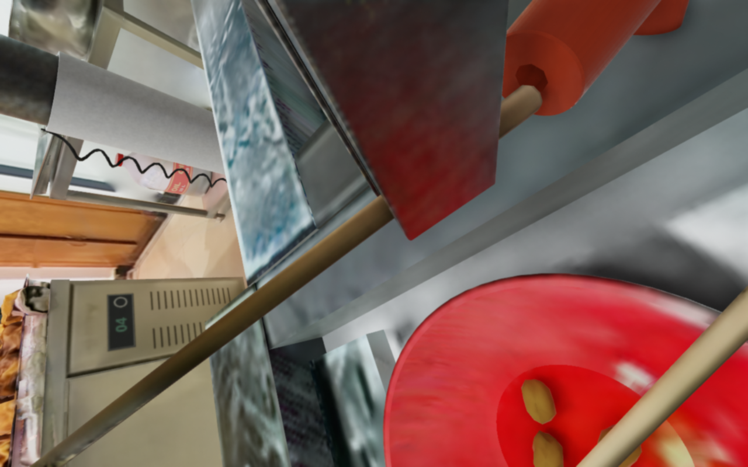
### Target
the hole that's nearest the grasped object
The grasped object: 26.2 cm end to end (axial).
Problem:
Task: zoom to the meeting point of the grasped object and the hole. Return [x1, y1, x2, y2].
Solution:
[490, 30, 600, 140]
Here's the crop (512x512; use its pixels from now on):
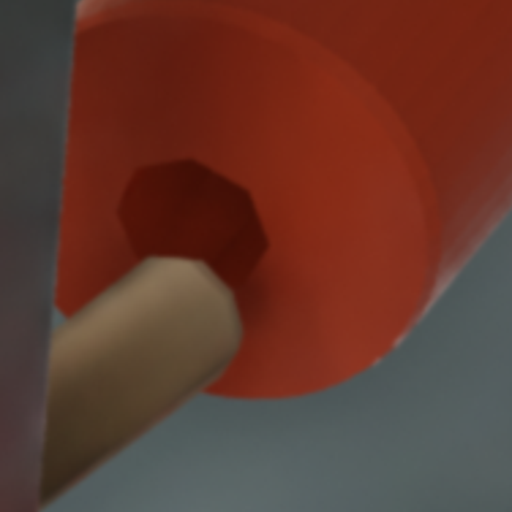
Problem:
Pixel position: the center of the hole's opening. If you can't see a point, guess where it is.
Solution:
(190,227)
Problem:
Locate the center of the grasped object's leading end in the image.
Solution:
(206,301)
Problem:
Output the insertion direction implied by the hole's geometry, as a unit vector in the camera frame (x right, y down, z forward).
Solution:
[0.64, -0.77, 0.03]
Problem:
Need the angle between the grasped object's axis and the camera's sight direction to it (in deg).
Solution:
61
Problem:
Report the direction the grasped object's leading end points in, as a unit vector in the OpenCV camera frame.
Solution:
[0.79, -0.60, -0.11]
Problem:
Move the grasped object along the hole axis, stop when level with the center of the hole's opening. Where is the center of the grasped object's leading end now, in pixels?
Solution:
(237,263)
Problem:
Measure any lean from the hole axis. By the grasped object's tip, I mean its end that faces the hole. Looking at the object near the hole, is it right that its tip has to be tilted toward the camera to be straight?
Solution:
No
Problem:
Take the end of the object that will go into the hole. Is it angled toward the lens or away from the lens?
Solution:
Toward the lens
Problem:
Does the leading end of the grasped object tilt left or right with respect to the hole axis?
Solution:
Right
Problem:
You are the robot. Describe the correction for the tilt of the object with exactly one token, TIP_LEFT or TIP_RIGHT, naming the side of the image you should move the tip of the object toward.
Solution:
TIP_LEFT
